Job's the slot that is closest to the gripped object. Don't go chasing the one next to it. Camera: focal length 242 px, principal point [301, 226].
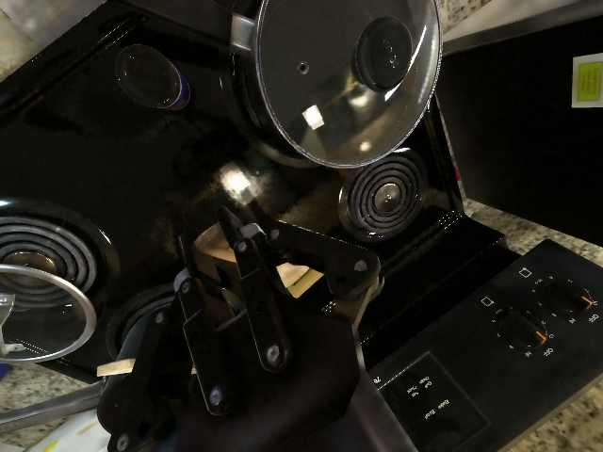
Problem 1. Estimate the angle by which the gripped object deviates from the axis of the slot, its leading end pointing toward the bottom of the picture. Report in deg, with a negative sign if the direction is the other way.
-8.7

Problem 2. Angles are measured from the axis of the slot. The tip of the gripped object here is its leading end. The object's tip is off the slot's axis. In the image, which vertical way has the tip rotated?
Up

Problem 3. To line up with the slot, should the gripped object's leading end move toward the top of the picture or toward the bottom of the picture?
Up

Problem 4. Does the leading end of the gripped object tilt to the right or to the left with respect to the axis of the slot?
Left

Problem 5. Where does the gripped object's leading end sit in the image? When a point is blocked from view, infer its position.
[299, 276]

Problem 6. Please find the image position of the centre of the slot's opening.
[302, 274]

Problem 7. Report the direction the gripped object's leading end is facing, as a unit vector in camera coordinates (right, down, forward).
[0.20, 0.29, 0.94]

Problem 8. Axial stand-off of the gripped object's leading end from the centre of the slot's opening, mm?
Can't tell exactly at this size: about 0 to 13 mm. A closer look would help.

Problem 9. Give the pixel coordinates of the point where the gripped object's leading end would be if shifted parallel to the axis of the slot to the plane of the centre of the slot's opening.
[300, 277]
